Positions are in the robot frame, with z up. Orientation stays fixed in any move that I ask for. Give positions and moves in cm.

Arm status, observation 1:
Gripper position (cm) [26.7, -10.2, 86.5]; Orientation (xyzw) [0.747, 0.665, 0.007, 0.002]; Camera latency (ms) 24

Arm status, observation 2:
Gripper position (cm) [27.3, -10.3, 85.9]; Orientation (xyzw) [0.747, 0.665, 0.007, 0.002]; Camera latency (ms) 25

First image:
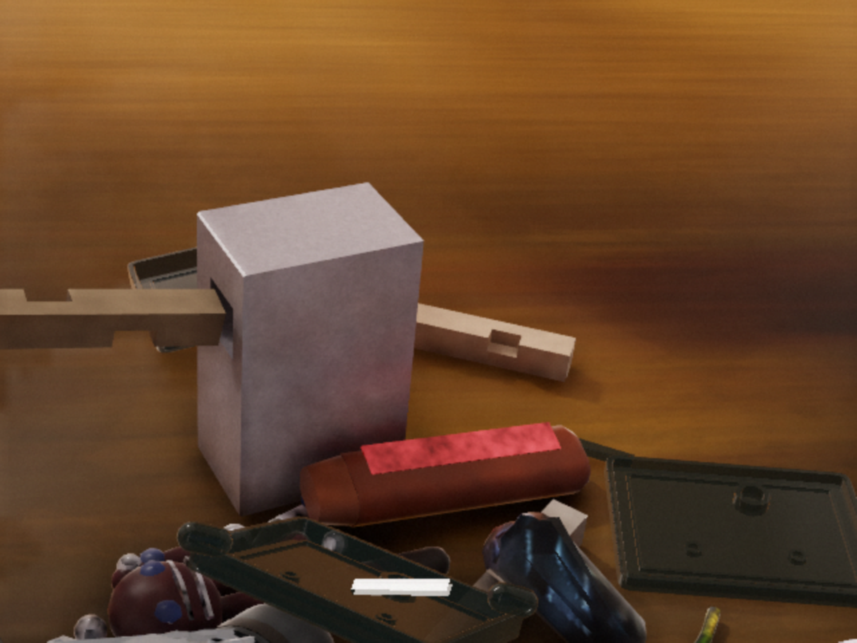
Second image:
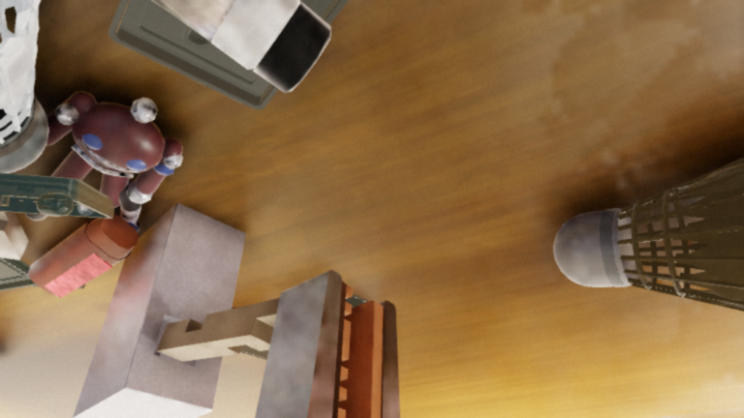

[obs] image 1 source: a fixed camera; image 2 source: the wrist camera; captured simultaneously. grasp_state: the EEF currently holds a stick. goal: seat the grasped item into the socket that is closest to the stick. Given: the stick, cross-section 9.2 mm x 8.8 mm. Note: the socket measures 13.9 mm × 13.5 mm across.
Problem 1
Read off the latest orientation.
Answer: [0.747, 0.665, 0.007, 0.002]
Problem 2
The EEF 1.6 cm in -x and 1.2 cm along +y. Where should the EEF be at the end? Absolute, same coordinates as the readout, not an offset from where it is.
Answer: [25.7, -9.1, 85.9]
